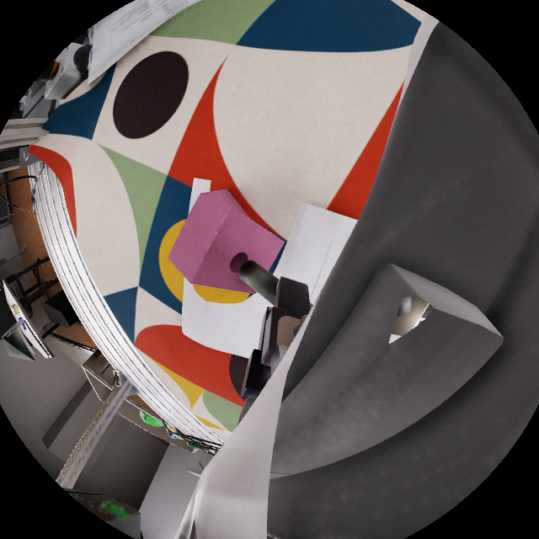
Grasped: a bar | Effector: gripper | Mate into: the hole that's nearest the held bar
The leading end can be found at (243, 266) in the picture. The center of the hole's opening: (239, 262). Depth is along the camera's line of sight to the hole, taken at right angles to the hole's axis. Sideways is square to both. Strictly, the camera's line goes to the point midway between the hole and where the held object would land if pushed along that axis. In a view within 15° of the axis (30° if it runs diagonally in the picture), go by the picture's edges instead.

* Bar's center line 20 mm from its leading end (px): (263, 282)
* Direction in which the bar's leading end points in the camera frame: [-0.71, -0.52, 0.47]
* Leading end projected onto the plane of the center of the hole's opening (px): (240, 264)
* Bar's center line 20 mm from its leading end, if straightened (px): (263, 280)
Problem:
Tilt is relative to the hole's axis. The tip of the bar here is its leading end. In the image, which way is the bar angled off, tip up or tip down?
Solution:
Tip up
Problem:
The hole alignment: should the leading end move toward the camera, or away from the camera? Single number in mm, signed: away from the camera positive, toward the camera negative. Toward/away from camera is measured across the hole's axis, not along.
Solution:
-1.8
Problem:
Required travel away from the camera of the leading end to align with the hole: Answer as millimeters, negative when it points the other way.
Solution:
-1.8
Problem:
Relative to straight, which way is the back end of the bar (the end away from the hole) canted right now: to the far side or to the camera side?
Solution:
Far side
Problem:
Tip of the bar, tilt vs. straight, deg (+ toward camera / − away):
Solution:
4°
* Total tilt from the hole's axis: 4 degrees
